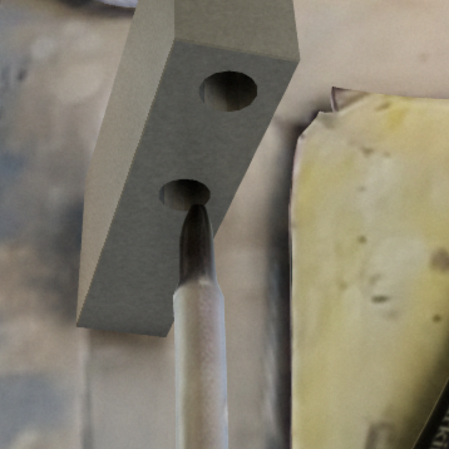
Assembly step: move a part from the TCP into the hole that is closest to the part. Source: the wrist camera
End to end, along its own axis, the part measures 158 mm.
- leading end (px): (198, 207)
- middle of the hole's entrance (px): (184, 195)
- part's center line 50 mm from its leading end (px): (198, 423)
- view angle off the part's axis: 49.9°
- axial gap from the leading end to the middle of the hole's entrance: 1.7 mm
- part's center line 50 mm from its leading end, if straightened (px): (204, 431)
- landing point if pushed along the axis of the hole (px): (197, 201)
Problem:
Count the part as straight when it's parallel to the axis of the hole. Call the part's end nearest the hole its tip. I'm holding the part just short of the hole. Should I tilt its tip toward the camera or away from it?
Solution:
Toward the camera.
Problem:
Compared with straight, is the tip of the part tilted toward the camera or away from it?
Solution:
The tip is tilted 3.5° away from the camera.
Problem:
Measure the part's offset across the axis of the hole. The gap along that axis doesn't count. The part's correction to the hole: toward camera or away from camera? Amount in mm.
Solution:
Toward camera, 2.2 mm.
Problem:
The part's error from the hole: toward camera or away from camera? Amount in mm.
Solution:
Away from camera, 2.2 mm.
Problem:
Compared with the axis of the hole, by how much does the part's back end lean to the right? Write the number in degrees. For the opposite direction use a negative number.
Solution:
-1.1
